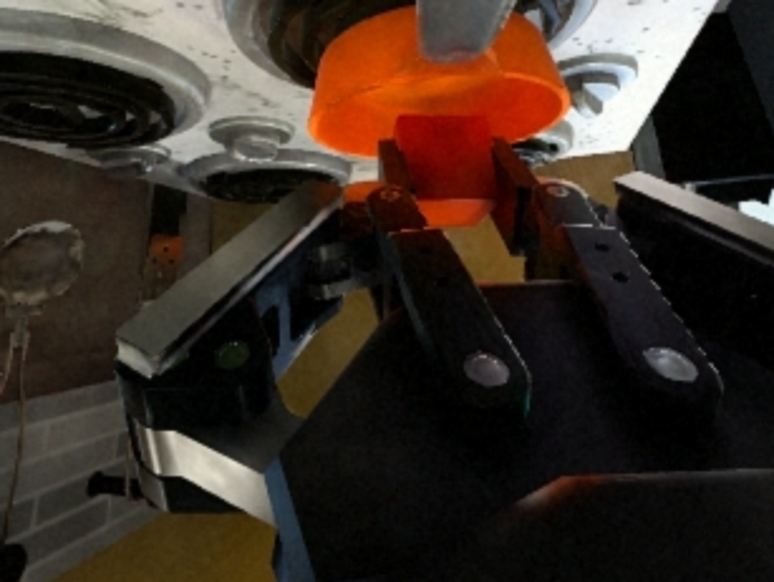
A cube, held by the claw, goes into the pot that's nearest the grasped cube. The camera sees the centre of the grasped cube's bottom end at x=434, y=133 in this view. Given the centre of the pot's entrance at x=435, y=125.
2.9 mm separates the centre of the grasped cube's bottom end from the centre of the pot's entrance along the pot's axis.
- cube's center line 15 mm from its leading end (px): x=438, y=173
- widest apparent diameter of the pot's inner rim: 247 px
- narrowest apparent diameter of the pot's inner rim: 77 px
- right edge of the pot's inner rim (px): x=561, y=112
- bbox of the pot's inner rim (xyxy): [316, 75, 561, 157]
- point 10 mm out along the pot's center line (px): x=438, y=153
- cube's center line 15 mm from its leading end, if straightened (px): x=439, y=175
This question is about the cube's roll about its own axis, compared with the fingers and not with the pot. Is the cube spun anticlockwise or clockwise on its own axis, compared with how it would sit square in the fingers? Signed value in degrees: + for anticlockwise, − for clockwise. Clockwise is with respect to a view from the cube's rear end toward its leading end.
-3
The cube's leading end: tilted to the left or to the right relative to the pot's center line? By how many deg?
0 degrees
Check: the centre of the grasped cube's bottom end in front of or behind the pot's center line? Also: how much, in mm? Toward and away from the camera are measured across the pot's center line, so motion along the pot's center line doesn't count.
Can't tell exactly from this view: somewhere between 11.0 mm in front and 2.0 mm behind. I'd look again from closer, or from another side.
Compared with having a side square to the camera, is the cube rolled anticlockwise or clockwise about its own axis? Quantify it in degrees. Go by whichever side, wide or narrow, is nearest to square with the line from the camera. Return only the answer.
clockwise, 14 degrees
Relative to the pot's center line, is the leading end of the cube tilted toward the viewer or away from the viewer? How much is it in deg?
away, 8 degrees
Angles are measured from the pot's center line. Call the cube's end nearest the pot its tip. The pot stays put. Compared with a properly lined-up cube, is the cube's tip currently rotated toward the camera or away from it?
The tip is rotated 8° away from the camera.
